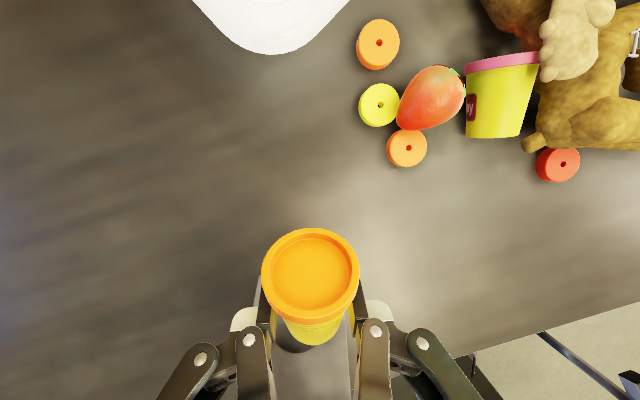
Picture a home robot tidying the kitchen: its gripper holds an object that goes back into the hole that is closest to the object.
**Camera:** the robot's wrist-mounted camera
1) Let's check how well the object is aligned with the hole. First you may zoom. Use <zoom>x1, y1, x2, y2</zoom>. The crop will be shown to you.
<zoom>230, 230, 400, 400</zoom>
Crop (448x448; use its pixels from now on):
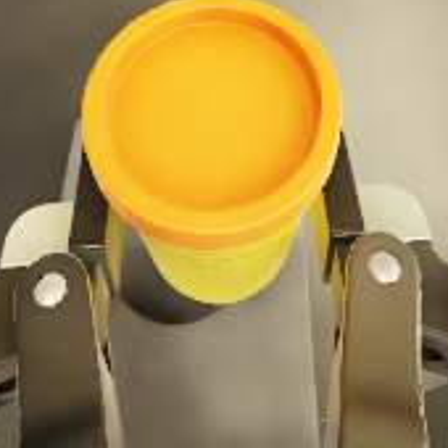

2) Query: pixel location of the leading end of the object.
[220, 217]

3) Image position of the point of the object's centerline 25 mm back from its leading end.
[216, 168]

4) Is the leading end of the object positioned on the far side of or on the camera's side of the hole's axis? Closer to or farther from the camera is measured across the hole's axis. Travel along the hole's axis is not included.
Camera's side

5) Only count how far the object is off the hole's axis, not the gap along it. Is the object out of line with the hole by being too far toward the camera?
Yes

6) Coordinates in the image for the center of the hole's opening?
[179, 231]

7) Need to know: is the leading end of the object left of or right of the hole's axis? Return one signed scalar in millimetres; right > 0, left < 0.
+11

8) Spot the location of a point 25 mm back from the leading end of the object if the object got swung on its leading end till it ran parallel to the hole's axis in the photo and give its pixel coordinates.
[218, 177]

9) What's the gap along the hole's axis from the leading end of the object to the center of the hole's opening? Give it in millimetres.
19 mm

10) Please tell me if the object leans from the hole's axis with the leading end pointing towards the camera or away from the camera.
Towards

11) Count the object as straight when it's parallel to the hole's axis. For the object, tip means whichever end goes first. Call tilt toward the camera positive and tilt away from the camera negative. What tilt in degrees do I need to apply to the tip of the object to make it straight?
-4.9°

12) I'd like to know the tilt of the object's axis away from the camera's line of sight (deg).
23.3

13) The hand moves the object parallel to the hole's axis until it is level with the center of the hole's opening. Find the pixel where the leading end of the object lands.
[221, 242]

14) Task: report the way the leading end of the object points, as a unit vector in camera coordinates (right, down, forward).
[0.01, 0.76, 0.65]
